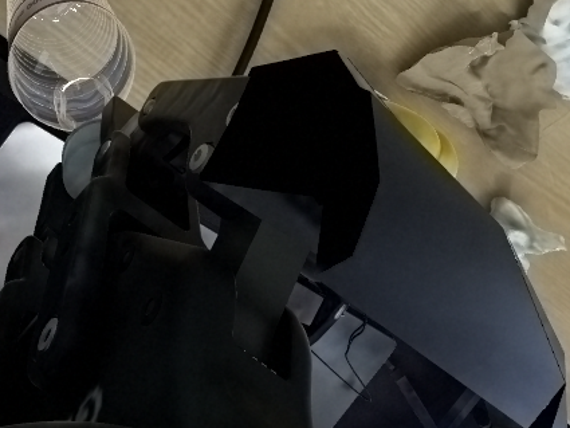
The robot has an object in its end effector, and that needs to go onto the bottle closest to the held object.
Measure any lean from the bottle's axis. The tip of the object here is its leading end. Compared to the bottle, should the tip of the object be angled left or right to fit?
Left.
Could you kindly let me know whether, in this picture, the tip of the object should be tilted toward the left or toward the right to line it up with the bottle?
The tip should be tilted toward the left.
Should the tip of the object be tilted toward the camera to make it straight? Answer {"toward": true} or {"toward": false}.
{"toward": true}
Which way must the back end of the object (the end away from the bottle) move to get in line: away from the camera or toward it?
Away from the camera
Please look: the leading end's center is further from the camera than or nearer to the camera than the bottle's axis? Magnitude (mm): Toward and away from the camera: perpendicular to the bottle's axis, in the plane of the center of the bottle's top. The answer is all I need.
0.4 mm further
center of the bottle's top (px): (87, 110)
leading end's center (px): (103, 156)
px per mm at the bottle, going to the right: 2.4
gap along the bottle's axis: 33.2 mm
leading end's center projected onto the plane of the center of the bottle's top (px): (88, 111)
